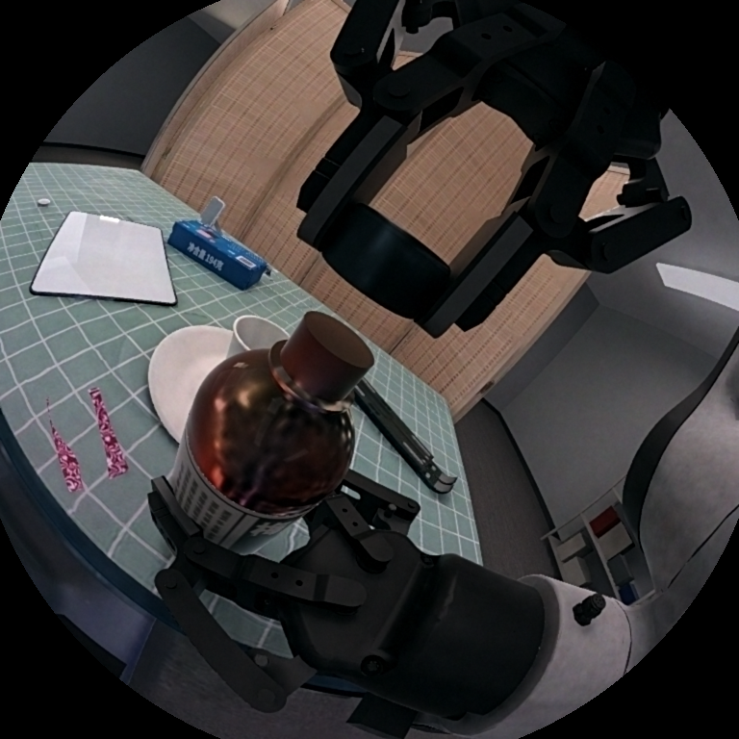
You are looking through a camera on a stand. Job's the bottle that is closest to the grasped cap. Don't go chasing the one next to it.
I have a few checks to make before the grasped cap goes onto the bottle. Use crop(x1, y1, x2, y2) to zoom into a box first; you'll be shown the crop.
crop(170, 220, 380, 430)
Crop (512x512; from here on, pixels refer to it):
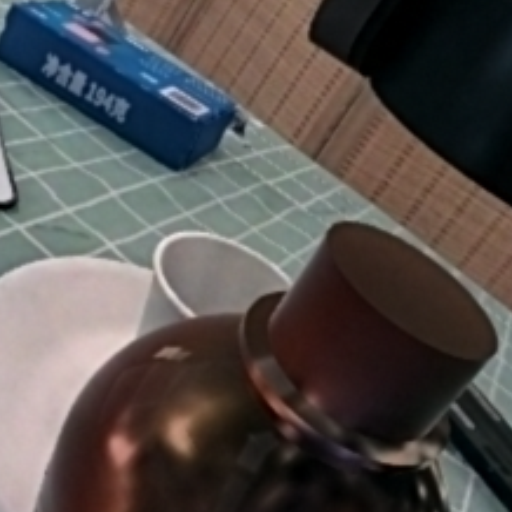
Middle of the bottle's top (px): (416,286)
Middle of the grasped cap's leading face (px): (487,152)
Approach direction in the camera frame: [-0.61, 0.70, 0.38]
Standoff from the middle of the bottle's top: 18.1 mm
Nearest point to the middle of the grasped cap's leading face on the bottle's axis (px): (509,167)
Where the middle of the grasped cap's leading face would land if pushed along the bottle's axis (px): (393,275)
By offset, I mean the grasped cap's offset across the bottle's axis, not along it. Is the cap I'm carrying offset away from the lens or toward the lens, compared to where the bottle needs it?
It's offset toward the lens.
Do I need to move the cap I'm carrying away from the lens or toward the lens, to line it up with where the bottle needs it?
I need to move it away from the lens.
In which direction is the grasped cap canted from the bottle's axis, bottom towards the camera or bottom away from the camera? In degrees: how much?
3° away
